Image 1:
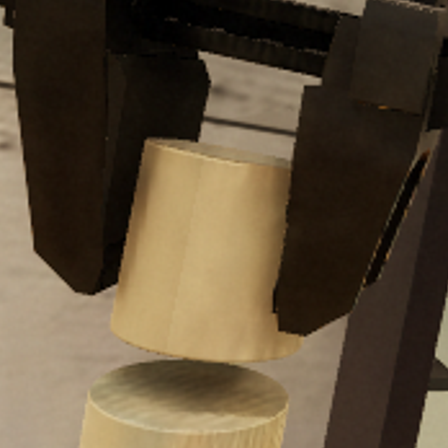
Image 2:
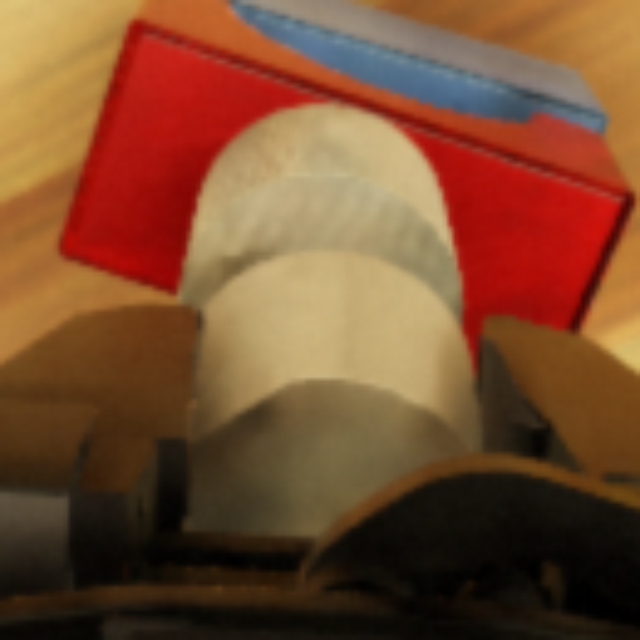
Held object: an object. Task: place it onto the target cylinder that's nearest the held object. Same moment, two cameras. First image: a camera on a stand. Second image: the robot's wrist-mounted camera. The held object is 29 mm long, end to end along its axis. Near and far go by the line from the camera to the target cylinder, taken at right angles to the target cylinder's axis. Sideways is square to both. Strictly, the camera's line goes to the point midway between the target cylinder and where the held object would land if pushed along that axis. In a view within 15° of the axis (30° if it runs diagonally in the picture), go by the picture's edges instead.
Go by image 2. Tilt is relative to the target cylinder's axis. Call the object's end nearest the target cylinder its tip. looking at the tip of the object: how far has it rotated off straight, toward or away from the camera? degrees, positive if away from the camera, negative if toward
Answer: -3.1°
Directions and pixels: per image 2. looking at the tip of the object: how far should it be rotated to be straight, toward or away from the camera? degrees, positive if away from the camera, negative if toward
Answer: +3.1°
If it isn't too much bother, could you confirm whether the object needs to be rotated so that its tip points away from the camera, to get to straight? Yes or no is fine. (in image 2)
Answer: Yes
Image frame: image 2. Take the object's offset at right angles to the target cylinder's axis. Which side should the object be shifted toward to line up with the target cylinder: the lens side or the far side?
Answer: the lens side
